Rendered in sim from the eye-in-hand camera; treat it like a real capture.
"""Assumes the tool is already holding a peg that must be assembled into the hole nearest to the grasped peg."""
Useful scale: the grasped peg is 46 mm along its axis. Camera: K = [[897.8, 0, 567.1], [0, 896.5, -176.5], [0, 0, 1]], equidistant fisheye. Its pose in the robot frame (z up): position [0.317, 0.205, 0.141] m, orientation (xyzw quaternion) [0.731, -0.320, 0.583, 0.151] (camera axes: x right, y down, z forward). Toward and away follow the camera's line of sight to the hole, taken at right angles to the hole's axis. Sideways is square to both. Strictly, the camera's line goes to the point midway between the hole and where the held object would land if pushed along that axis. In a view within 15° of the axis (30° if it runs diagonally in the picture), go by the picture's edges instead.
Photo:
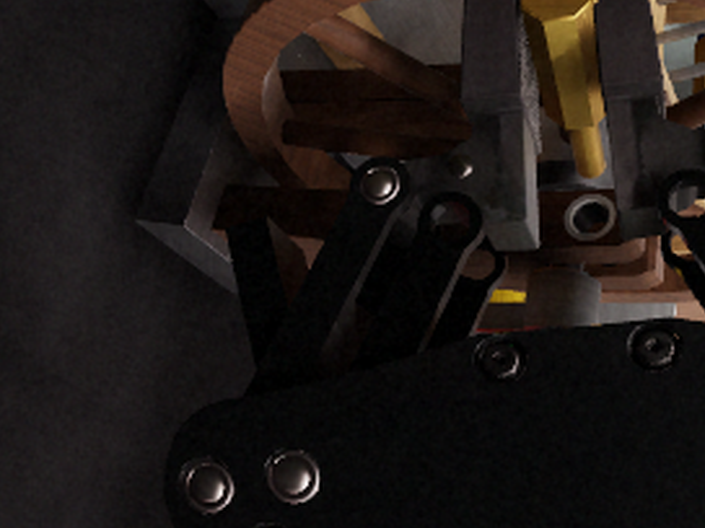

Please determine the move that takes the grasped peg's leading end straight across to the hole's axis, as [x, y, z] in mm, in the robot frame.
[-7.6, 0.0, -0.6]
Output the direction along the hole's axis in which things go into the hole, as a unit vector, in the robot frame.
[0.00, -1.00, 0.03]
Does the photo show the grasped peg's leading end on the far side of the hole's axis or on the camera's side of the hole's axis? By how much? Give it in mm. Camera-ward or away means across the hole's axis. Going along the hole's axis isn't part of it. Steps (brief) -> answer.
Leading end at (591, 168), hole at (589, 217)
Gap along the axis ≈ 3.8 mm
Pushed straight in, it lands at (597, 178)
Its miss has a component of 28.2 px away from the camera
Scale that way ≈ 4.87 px/mm
Offset = 28.2 / 4.87 = 5.8 mm
Final answer: 5.8 mm to the far side
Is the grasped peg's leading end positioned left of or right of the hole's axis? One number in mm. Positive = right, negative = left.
4.9
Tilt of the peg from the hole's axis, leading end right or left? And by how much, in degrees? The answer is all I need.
11° left
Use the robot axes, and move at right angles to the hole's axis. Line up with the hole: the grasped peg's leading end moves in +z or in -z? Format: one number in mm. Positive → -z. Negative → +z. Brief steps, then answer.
Move right ≈ -4.9 mm, along [0.58, 0.02, 0.81]
Move away from the camera ≈ -5.8 mm, along [0.81, -0.02, -0.58]
z: -4.9 × 0.81 + -5.8 × -0.58 = -0.6 mm
Final answer: 0.6
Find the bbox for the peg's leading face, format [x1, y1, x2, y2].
[576, 156, 605, 180]
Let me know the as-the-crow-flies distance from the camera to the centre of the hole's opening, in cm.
15.6 cm
